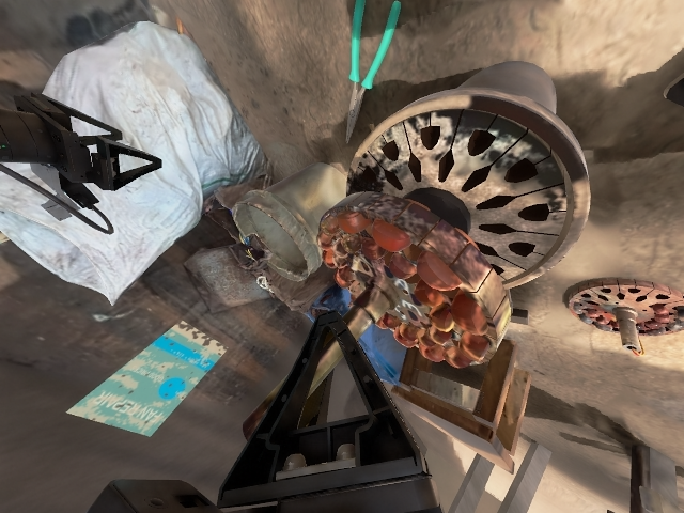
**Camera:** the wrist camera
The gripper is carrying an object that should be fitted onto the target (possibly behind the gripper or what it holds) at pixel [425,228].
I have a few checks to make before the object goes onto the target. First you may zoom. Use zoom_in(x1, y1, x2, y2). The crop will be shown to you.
zoom_in(200, 100, 550, 450)
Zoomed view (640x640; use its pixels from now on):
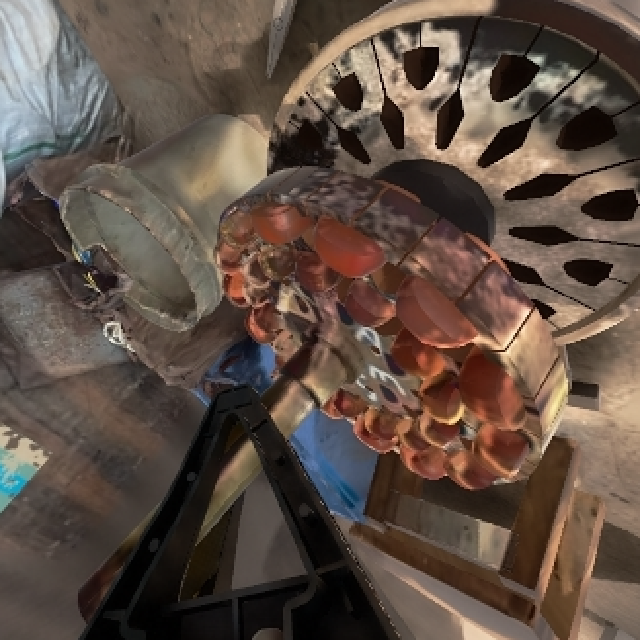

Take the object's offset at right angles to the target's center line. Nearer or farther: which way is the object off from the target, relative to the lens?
Farther

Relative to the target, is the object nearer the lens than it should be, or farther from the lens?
Farther

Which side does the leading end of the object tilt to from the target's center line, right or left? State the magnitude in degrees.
Right, 9 deg

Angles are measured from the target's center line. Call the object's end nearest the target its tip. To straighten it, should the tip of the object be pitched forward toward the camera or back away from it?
The tip should be pitched back away from the camera.

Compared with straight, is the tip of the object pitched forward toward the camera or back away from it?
The tip is pitched forward toward the camera.
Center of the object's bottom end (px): (370, 310)
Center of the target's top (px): (411, 233)
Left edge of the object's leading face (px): (258, 223)
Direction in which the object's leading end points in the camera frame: [0.69, -0.62, 0.36]
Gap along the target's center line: 39 mm
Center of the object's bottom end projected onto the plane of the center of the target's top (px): (405, 252)
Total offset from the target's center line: 11 mm
